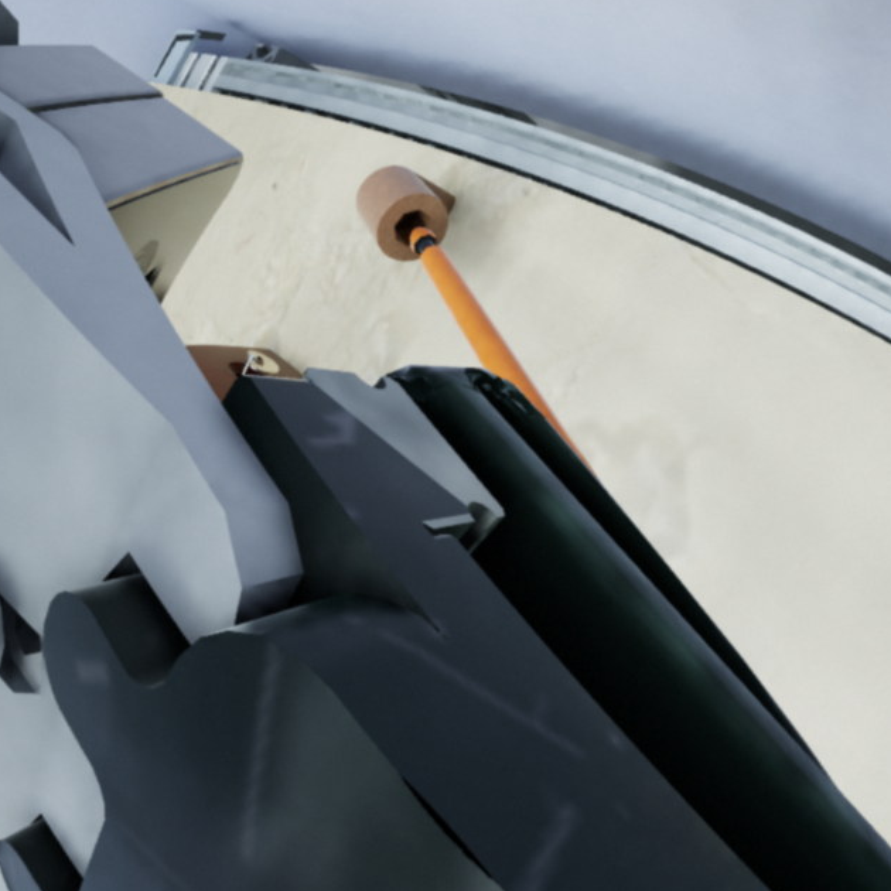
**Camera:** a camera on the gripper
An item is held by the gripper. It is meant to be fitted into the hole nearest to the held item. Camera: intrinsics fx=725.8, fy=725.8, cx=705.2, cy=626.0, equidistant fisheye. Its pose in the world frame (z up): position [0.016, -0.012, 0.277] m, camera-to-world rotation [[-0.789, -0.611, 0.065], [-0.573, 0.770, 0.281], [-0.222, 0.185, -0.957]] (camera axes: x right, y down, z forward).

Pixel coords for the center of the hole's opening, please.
(413, 228)

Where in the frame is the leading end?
(416, 231)

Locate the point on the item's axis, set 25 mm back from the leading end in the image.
(433, 257)

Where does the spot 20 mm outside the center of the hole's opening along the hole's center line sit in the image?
(428, 247)

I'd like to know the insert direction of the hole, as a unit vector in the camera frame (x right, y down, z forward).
[-0.56, -0.74, 0.38]

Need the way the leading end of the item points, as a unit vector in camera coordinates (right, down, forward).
[-0.52, -0.76, 0.40]

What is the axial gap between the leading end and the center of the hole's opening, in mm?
3.9

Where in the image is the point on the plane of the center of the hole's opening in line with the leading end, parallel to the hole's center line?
(413, 227)

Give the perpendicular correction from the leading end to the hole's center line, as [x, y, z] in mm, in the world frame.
[0.1, 0.2, 0.2]

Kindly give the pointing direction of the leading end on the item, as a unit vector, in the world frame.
[0.90, -0.18, -0.40]

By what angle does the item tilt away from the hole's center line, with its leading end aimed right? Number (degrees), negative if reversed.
3

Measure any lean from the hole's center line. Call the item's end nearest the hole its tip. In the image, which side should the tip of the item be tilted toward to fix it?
Left

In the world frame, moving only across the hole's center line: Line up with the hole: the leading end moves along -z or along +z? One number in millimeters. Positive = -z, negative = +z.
-0.2
